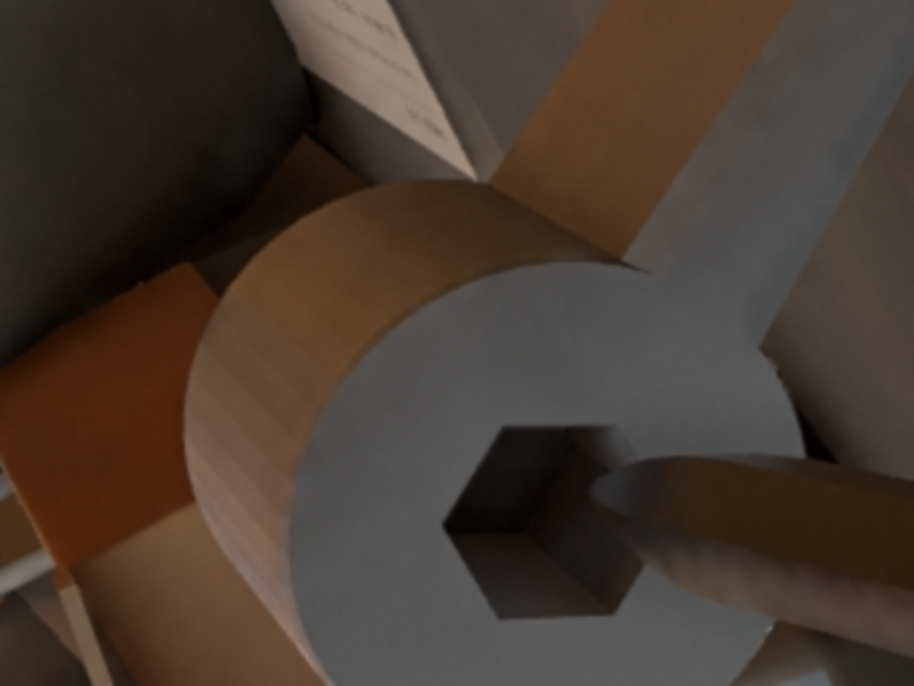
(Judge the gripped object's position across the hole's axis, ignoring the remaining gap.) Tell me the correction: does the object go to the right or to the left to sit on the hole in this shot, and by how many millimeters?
To the right, 1.0 millimeters

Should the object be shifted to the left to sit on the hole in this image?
No

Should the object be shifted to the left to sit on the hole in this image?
No

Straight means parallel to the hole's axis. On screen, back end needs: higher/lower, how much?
Lower, 9.1°

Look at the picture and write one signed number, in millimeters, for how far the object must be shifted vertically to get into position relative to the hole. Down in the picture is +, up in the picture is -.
+5.2 mm

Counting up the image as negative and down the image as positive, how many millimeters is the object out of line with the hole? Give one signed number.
-5.2 mm

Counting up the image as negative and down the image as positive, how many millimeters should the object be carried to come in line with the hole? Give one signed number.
+5.2 mm

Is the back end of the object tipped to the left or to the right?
right

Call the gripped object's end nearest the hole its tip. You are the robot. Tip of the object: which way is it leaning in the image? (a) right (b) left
b

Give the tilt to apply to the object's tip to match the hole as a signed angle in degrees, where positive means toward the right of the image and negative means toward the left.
+3.1°
